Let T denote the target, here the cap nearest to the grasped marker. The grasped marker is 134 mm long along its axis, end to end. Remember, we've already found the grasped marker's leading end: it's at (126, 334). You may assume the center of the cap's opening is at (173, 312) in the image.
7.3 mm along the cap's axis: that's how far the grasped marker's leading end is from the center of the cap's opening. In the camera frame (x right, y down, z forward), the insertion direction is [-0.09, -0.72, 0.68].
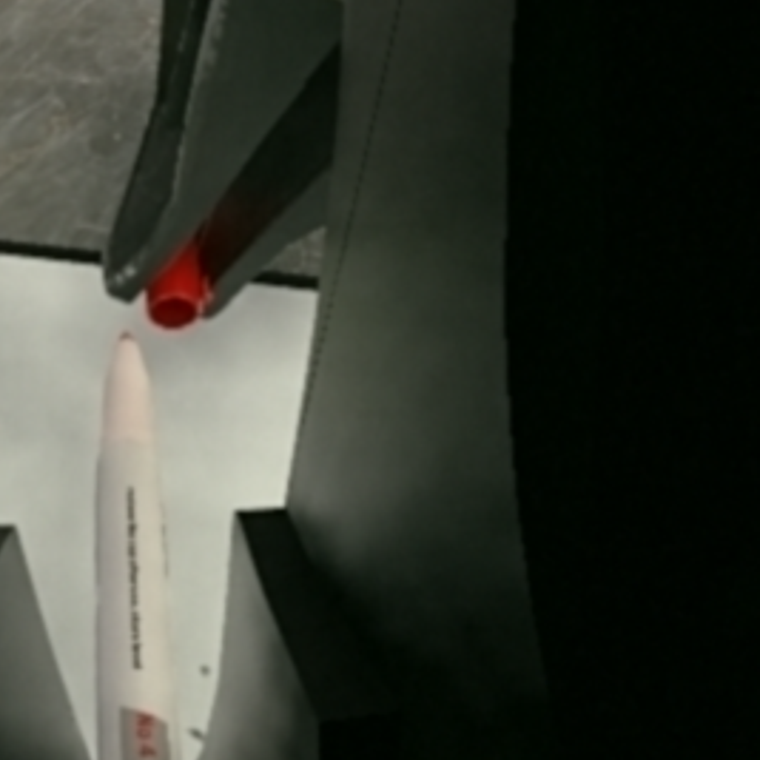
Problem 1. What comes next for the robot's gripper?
Swing the grasped marker's tail end 11° away from the camera, pivoting on its leading end. Shift the grasped marker 9 mm right and 3 mm away from the camera. Then slide it straight in.
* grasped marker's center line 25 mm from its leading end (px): (127, 428)
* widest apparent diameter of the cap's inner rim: 46 px
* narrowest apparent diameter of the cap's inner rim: 31 px
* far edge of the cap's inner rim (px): (173, 328)
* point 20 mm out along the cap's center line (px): (179, 395)
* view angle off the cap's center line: 47°
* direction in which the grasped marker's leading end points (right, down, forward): [-0.10, -0.58, 0.81]
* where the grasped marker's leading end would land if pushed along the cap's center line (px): (125, 304)
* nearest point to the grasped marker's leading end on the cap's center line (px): (175, 341)
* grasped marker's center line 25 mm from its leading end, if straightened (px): (129, 447)
